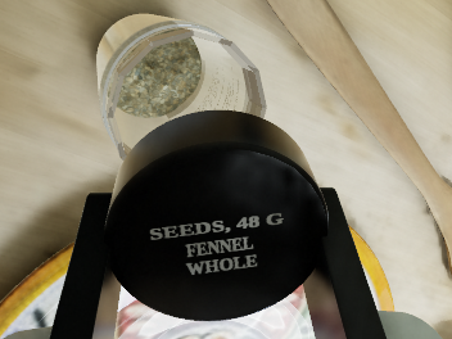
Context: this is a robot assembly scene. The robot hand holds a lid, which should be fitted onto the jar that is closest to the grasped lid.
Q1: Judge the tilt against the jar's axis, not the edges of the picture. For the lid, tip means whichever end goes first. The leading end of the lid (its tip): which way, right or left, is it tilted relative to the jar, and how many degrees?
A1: Right, 13°

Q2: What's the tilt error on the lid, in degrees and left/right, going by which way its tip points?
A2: 13° right

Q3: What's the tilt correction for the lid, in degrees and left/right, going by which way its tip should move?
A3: 13° left

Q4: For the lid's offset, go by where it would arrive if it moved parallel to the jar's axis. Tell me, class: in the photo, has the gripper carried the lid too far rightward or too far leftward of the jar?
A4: It has carried it too far rightward.

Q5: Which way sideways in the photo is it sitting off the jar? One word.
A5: right

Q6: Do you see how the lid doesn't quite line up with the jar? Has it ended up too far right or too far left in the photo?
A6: It's ended up too far right.

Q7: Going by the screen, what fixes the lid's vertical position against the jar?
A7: Bring it higher

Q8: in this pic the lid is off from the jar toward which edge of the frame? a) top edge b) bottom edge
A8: b

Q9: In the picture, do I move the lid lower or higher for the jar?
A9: Move it higher in the picture.

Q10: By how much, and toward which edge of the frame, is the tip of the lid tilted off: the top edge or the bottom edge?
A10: 11° toward the top edge

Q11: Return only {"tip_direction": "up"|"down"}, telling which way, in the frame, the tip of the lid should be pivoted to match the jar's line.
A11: {"tip_direction": "down"}

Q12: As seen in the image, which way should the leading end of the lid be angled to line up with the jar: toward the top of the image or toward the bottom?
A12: bottom
